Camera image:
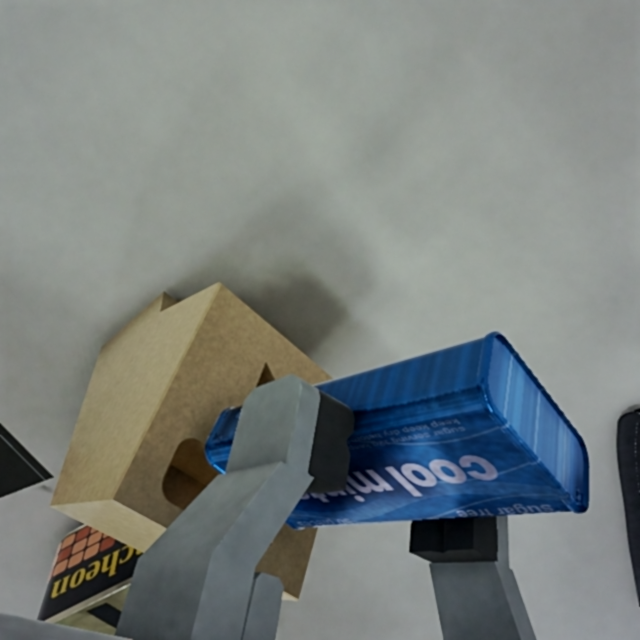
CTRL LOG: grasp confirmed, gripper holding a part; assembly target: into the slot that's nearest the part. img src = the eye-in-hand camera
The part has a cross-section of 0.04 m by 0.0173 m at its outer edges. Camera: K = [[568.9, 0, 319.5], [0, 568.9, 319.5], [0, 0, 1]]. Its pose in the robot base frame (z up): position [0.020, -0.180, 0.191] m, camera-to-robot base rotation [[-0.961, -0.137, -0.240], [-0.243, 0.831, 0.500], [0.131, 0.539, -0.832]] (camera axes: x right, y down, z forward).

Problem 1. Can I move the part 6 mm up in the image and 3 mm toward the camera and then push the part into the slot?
No. That move goes the wrong way. Roll the part 5 deg counterclockwise, as seen from its back end. Move the part 6 mm down in the image and 3 mm toward the camera. Then slide it straight in.

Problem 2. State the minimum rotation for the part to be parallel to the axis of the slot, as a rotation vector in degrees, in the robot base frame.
[-1, 1, 0]

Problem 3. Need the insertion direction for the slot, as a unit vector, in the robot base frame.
[0.49, 0.71, -0.50]

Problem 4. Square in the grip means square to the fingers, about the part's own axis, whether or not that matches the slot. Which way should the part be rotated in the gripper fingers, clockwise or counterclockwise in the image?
Counterclockwise

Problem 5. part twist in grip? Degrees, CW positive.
+13°

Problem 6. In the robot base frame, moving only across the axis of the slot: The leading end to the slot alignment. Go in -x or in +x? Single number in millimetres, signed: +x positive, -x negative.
2

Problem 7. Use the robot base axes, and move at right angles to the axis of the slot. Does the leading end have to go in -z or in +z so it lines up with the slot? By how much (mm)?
6 mm +z

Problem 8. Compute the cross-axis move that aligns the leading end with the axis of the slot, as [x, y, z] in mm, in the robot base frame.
[1.6, 2.9, 5.7]
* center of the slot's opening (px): (227, 496)
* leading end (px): (264, 469)
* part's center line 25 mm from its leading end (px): (331, 458)
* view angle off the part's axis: 41 deg
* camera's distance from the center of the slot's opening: 16.9 cm
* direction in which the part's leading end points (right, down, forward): [-0.72, 0.28, 0.64]
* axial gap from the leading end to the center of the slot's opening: 13 mm
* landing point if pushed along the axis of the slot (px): (234, 473)
